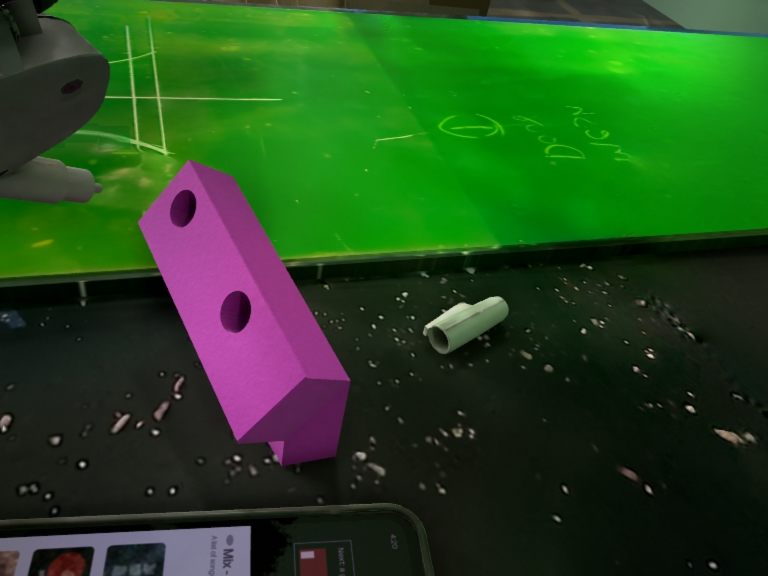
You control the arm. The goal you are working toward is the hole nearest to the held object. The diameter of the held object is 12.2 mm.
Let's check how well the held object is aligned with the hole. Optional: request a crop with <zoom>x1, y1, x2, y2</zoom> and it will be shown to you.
<zoom>0, 60, 320, 380</zoom>
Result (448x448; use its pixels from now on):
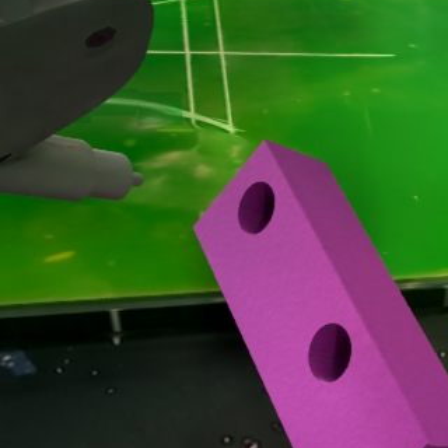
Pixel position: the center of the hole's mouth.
(256, 208)
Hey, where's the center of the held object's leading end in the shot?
(142, 180)
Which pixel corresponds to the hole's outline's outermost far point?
(239, 203)
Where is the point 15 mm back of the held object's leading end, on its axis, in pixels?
(77, 170)
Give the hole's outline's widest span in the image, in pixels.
54
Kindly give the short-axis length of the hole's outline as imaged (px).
35
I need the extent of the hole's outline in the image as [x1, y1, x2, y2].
[238, 181, 274, 234]
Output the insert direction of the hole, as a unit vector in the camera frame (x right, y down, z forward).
[0.54, 0.15, 0.83]
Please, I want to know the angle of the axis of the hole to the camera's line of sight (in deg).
52
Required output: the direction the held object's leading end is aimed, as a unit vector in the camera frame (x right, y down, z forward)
[0.47, -0.01, 0.88]
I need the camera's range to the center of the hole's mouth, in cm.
23.5 cm
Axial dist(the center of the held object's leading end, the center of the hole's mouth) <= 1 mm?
no
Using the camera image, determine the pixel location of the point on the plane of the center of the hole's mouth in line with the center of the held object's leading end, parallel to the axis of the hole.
(261, 216)
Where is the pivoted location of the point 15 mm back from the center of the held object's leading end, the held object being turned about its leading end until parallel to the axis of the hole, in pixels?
(74, 159)
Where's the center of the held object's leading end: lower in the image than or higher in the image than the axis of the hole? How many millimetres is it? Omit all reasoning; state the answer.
2 mm lower
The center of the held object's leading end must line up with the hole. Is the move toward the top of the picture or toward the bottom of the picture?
up
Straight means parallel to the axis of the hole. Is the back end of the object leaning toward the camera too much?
Yes
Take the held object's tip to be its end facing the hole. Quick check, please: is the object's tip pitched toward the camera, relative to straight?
No
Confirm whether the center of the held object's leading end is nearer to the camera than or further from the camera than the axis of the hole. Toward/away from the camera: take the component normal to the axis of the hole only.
nearer
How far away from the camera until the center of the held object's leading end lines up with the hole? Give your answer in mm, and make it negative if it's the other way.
3
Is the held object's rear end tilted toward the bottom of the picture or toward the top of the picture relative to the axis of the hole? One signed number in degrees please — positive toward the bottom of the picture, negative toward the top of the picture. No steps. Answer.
7
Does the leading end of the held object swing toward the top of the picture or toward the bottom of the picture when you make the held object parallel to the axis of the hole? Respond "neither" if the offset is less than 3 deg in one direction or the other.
down
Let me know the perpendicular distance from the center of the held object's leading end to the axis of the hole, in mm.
3
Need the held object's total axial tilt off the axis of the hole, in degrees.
10
